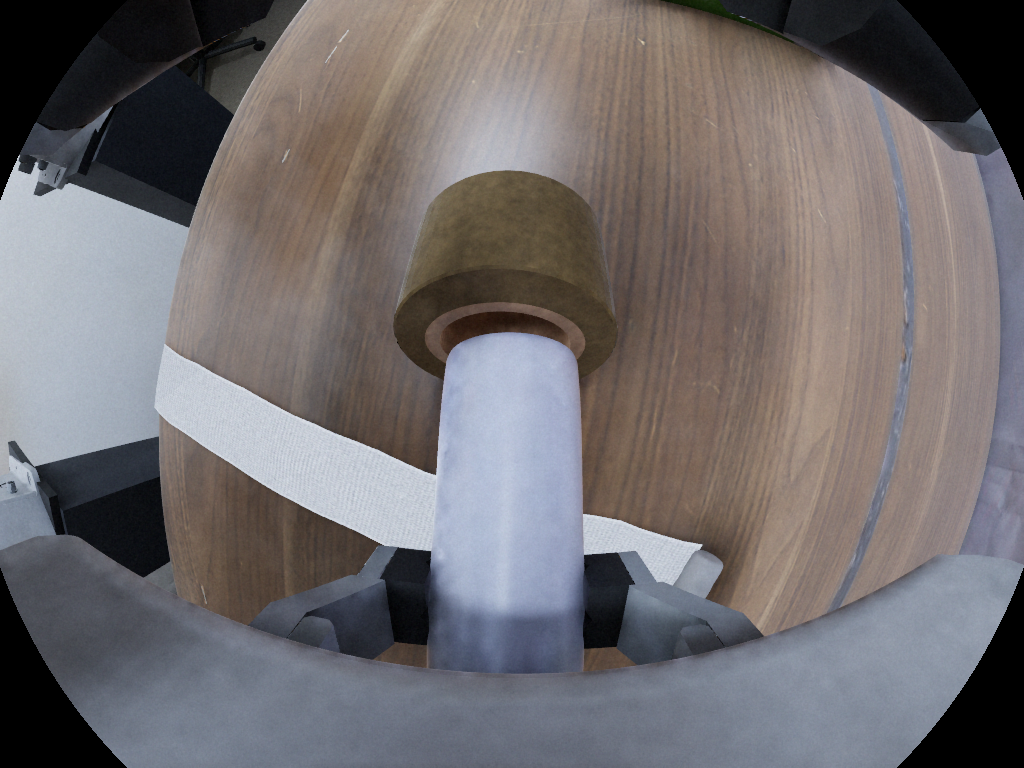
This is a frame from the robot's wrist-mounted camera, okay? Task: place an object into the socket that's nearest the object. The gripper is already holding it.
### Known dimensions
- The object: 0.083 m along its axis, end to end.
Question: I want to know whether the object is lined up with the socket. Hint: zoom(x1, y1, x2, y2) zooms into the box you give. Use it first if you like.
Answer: zoom(250, 168, 850, 768)
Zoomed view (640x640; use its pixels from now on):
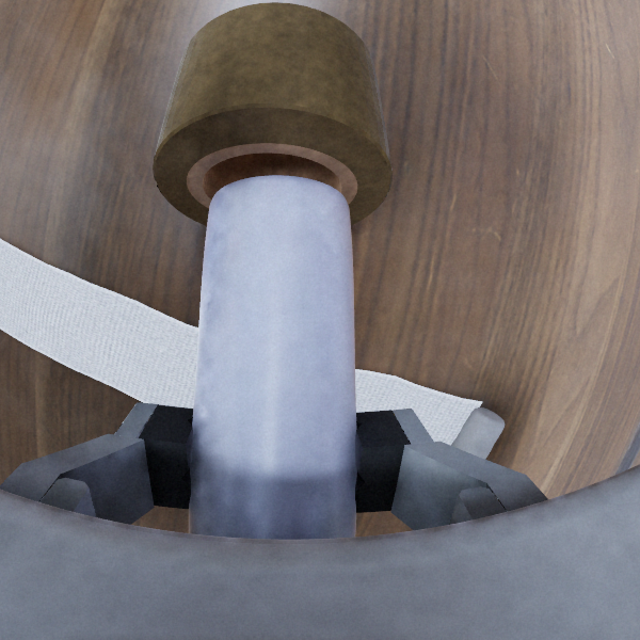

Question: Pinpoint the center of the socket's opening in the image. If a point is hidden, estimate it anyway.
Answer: (271, 189)

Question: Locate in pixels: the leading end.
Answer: (279, 205)

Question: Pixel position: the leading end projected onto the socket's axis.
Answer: (271, 204)

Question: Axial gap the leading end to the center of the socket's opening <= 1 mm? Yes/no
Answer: No

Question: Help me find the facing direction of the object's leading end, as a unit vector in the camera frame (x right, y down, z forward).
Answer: [0.02, -0.90, 0.43]

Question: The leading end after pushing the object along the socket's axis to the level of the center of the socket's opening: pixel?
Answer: (280, 191)

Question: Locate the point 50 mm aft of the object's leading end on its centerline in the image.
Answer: (274, 412)

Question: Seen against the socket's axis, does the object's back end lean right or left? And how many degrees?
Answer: Right, 0.7°

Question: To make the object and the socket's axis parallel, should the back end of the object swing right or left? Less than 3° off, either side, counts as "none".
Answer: none

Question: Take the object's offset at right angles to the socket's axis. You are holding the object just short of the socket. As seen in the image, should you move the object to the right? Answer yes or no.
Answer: No

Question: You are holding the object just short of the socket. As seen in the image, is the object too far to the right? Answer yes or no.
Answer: Yes

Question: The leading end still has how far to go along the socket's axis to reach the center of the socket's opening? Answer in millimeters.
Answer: 4 mm

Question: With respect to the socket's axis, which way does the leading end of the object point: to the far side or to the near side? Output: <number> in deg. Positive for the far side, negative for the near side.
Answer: -0.7
